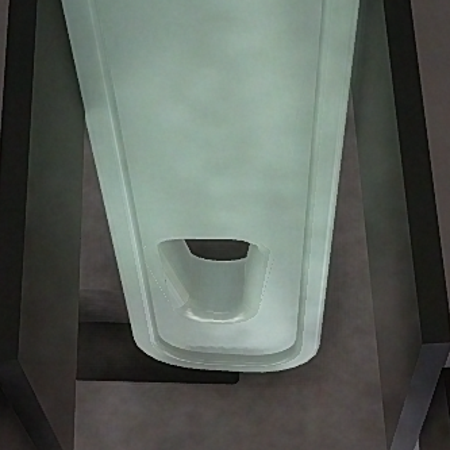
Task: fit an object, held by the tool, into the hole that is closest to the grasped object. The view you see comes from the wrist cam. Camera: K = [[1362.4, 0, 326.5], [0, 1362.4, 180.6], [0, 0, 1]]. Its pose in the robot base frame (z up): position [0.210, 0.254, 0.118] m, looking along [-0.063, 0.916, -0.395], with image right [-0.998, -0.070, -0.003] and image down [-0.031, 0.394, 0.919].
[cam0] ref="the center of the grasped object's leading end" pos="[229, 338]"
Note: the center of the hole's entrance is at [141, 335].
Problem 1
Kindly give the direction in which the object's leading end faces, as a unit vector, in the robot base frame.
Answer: [0.00, 0.99, 0.12]
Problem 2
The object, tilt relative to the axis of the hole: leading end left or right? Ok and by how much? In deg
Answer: 1° left
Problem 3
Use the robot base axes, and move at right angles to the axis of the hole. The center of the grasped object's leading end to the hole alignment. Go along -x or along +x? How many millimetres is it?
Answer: 9.2 mm +x
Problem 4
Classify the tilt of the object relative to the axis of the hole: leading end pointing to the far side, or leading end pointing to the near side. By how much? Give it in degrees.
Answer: 7° to the near side
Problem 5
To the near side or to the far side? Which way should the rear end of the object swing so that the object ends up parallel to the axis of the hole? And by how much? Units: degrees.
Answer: 7° to the near side
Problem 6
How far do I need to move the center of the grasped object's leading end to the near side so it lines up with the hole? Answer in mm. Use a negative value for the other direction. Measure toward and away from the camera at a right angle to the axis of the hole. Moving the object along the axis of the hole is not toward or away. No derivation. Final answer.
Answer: -1.3
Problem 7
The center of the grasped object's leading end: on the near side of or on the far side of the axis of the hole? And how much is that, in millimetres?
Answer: 1.3 mm to the near side
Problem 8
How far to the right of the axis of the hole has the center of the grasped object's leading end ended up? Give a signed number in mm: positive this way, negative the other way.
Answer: 9.1
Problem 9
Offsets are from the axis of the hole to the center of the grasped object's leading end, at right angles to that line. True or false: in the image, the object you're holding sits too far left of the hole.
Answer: False
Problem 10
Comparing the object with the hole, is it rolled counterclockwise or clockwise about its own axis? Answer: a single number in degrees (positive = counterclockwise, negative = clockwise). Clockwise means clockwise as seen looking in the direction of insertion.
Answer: -1
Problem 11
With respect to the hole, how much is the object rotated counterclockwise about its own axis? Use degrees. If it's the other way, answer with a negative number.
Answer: -1
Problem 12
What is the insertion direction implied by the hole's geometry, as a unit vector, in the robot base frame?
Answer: [0.00, 1.00, 0.00]
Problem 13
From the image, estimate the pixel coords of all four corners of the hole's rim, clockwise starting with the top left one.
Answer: [46, 288], [242, 293], [239, 384], [37, 379]
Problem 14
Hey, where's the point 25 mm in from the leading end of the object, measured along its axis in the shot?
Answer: [230, 226]
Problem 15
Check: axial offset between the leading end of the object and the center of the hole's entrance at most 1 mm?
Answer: Yes
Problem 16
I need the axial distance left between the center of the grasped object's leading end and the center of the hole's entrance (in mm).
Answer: 0.5
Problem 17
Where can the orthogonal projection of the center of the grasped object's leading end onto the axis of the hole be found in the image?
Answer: [141, 334]
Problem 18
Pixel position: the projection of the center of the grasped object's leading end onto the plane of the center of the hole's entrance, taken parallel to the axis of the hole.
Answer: [229, 339]
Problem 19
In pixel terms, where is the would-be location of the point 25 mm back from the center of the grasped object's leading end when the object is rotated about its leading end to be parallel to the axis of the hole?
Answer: [230, 257]
